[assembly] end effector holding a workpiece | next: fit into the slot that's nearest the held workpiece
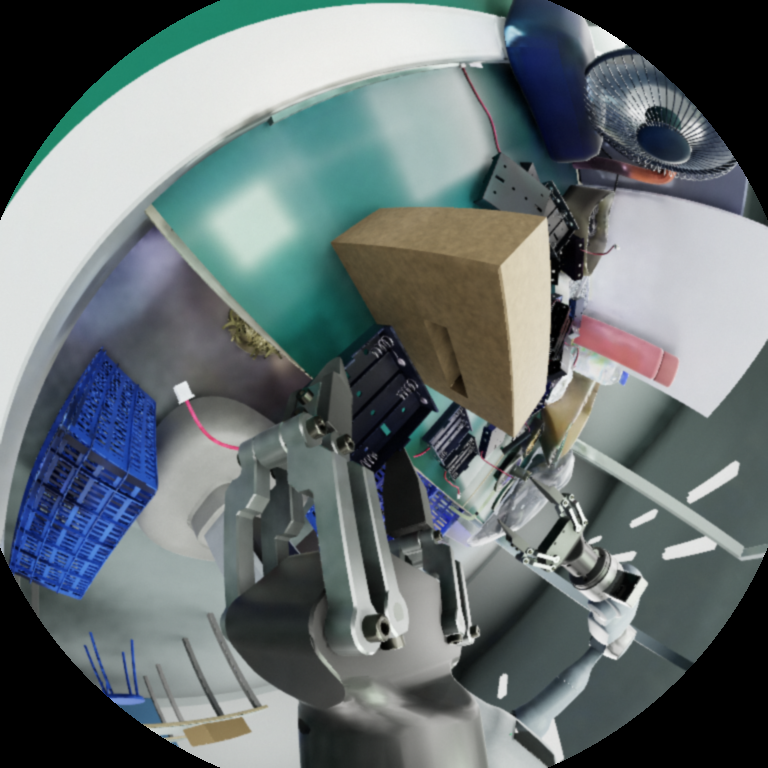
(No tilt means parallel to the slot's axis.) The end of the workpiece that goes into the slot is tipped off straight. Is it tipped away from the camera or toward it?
away
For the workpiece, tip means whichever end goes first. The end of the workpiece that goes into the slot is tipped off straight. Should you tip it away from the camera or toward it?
toward
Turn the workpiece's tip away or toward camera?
toward
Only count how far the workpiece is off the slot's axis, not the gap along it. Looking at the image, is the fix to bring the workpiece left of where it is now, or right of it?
The fix is to bring it right.
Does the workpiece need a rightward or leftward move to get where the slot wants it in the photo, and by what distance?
Rightward, 13.4 mm
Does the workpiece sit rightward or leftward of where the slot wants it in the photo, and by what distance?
Leftward, 13.4 mm
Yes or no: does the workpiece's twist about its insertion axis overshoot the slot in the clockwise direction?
No
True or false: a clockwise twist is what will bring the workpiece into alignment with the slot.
True
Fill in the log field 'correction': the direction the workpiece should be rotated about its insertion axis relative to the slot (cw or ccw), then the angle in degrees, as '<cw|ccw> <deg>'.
cw 13
